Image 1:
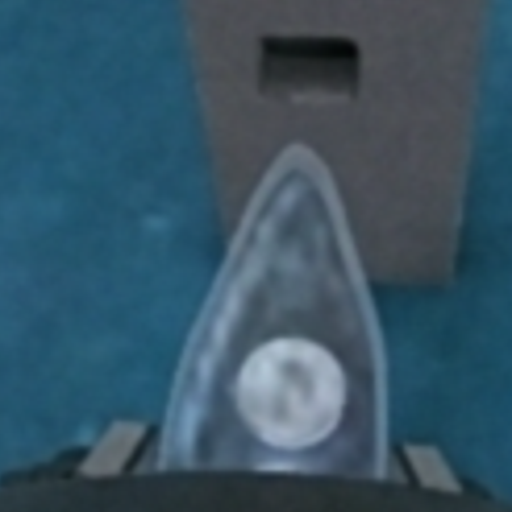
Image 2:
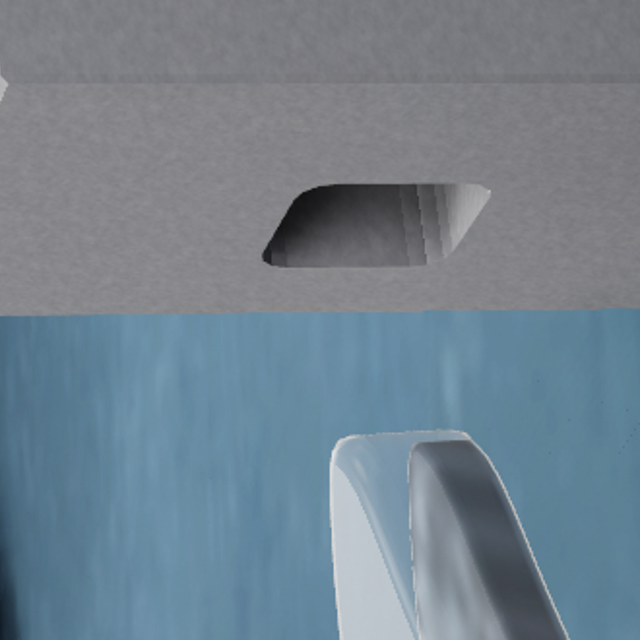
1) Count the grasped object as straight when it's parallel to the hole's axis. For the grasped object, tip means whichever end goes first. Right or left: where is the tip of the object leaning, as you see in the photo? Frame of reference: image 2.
left
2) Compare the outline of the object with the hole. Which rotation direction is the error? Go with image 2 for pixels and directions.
Clockwise
